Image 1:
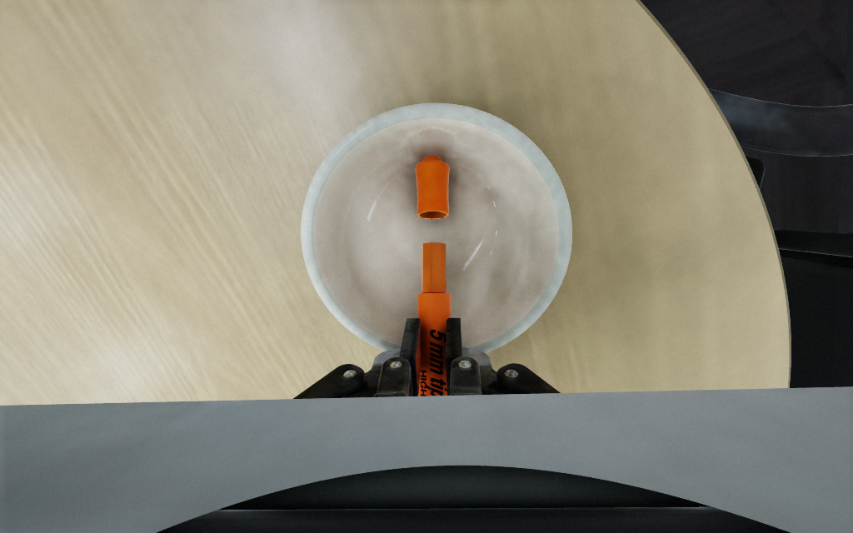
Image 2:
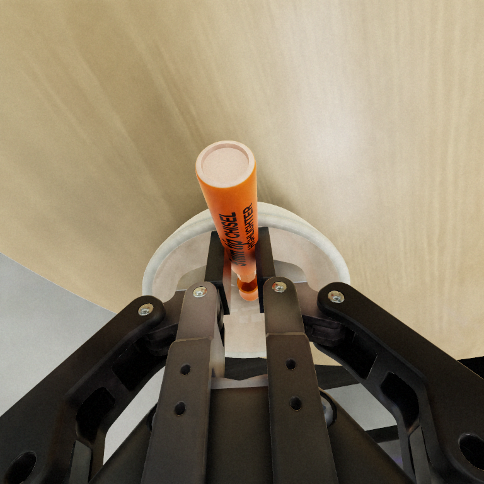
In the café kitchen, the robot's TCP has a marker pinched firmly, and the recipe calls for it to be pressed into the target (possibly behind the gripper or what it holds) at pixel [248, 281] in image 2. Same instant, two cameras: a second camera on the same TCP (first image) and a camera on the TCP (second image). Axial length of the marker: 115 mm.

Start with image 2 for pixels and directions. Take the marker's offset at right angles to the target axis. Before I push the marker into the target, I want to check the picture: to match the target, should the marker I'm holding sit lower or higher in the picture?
lower

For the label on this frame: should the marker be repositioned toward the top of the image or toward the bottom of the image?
Bottom

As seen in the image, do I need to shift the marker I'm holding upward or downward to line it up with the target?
downward
